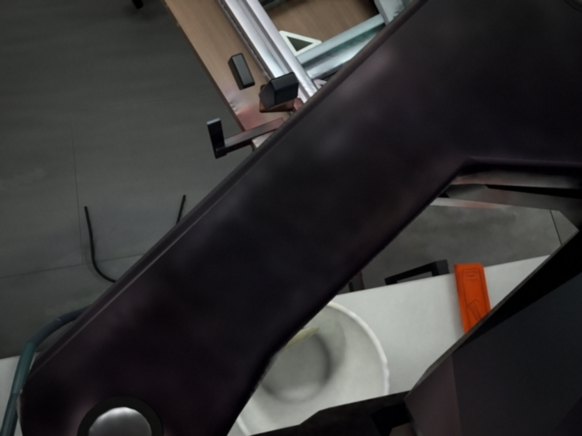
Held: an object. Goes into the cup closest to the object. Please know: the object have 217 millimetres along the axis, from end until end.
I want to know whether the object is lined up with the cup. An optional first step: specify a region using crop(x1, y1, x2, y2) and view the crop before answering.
crop(130, 86, 480, 436)
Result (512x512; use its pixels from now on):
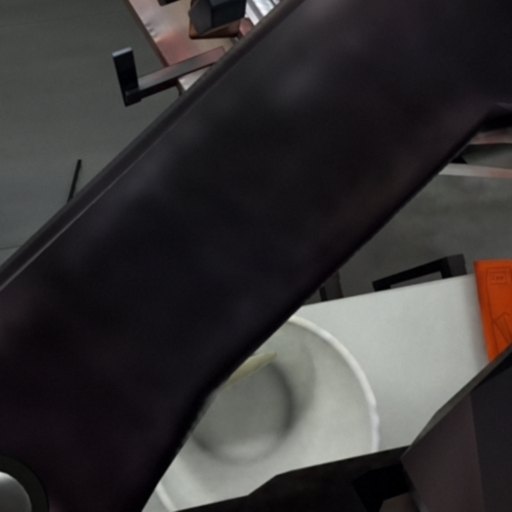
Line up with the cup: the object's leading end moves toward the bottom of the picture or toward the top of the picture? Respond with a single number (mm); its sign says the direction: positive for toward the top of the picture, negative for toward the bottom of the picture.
-27.9
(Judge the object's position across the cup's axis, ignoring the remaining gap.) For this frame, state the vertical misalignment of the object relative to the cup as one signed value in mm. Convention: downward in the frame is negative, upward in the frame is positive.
+27.9 mm
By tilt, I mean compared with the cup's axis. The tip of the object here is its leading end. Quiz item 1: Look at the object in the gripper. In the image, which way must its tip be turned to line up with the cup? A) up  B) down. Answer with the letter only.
B
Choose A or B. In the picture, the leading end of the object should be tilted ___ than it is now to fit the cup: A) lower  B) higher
A
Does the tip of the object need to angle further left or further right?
Further left
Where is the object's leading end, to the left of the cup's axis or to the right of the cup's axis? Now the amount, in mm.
right, 3.5 mm
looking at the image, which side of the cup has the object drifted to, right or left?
right
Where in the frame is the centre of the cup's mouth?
[263, 431]
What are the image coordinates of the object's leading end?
[273, 354]
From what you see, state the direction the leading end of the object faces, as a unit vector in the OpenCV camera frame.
[0.30, 0.06, 0.95]
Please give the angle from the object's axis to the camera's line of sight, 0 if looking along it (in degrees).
17°
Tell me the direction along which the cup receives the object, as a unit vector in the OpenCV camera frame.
[-0.09, 0.23, 0.97]
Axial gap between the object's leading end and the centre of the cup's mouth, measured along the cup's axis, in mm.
Can't tell exactly from nearly end-on: probably 0 to 21 mm. A side view would help.
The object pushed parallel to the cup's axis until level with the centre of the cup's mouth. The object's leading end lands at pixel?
[272, 354]
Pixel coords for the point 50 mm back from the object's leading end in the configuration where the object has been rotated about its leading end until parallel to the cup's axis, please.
[297, 355]
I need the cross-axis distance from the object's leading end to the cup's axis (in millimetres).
28.1 mm
